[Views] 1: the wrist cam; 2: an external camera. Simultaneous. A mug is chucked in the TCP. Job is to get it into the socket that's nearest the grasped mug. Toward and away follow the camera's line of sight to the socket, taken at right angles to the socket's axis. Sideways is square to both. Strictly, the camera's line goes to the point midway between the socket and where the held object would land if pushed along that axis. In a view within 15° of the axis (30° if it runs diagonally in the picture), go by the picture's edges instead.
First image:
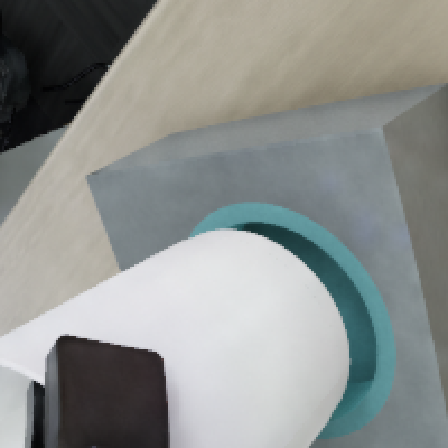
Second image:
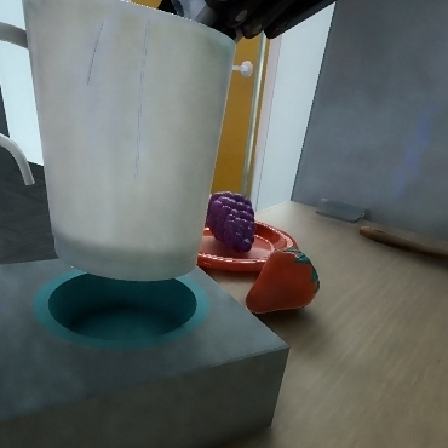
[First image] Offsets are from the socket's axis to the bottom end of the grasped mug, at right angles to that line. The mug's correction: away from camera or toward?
Away from the camera.
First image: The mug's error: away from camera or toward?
Toward the camera.
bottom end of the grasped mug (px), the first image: (249, 336)
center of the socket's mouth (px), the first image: (279, 327)
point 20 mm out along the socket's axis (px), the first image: (241, 360)
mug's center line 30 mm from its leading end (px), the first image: (188, 389)
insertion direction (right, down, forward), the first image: [0.68, -0.45, 0.58]
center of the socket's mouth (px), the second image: (125, 299)
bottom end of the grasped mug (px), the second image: (128, 253)
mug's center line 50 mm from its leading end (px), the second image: (134, 131)
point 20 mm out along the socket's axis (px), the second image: (123, 259)
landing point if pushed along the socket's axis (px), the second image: (129, 291)
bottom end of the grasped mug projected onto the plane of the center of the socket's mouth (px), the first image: (285, 306)
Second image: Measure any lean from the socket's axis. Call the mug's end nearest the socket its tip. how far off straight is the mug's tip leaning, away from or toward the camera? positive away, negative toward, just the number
-3°
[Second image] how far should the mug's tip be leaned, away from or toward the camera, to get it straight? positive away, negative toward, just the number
+3°
